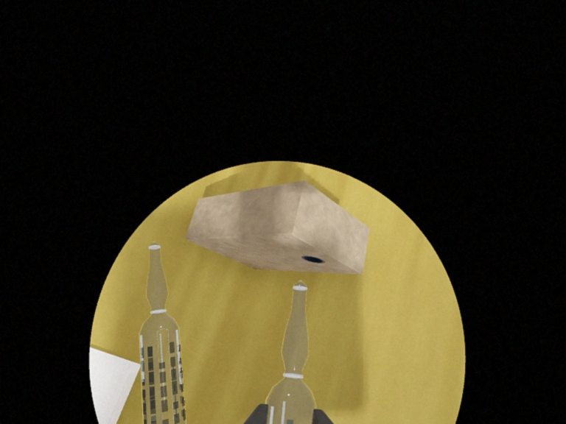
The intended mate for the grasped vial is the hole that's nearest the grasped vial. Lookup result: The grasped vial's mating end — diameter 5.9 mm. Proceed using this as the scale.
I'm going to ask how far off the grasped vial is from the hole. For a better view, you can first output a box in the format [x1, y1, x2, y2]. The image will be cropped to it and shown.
[220, 210, 390, 380]
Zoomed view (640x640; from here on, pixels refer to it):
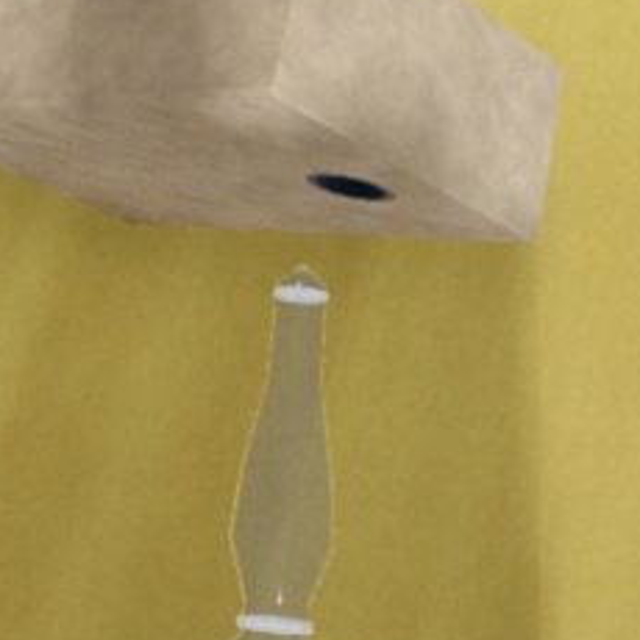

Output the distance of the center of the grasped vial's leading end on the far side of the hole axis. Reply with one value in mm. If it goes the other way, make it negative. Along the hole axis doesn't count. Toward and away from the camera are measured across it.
0.4

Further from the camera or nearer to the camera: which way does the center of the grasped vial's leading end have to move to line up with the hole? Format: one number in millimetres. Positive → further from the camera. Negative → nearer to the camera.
-0.4

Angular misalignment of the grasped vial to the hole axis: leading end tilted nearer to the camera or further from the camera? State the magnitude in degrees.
Nearer, 1 degree

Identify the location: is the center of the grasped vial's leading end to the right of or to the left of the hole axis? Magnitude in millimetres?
Left, 2.8 mm

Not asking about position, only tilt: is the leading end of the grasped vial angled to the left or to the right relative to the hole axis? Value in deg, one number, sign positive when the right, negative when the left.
-8
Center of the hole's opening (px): (350, 187)
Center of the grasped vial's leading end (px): (303, 263)
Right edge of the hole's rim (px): (386, 195)
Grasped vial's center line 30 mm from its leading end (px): (276, 600)
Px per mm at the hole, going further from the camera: 2.4
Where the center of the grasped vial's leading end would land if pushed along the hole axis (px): (321, 182)
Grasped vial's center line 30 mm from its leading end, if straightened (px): (232, 592)
